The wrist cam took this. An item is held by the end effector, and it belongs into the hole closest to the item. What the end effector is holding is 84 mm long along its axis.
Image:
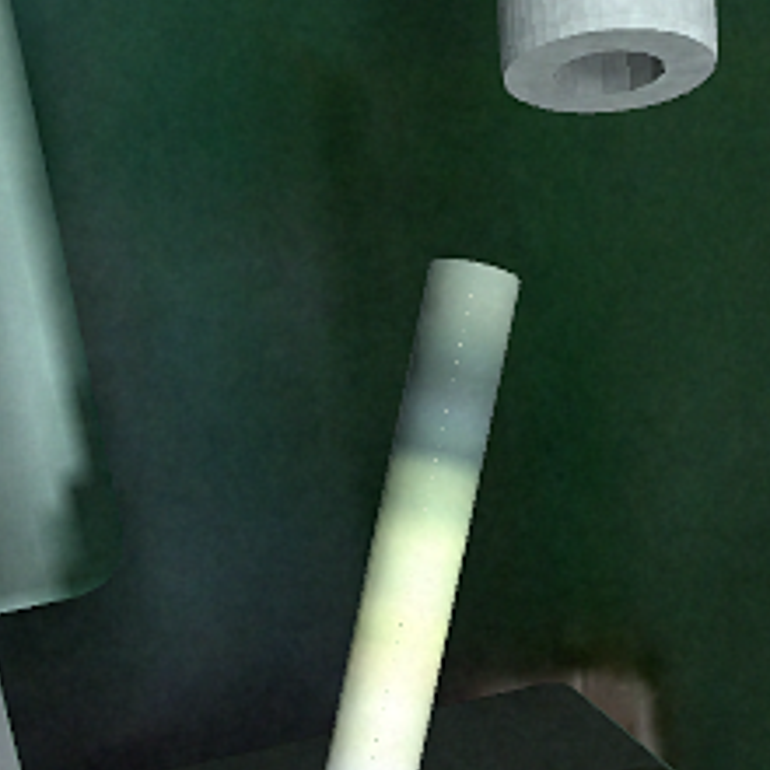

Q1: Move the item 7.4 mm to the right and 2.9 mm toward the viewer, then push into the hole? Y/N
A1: No. Swing the item's tail end 15° to the right and 2° toward the viewer, pivoting on its leading end. Then make that move, and push it straight in.

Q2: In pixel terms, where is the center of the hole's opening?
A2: (609, 73)

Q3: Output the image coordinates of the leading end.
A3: (475, 271)

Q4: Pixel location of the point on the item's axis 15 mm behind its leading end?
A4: (416, 552)

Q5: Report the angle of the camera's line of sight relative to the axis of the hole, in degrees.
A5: 69

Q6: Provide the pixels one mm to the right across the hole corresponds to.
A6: 19.9

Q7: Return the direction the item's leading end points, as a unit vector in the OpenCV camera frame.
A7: [0.20, -0.98, -0.03]

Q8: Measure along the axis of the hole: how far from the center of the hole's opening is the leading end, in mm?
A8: 8.8 mm

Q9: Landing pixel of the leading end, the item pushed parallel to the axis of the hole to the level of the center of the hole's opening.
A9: (467, 105)

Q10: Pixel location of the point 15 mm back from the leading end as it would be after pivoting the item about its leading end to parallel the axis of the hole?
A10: (488, 557)
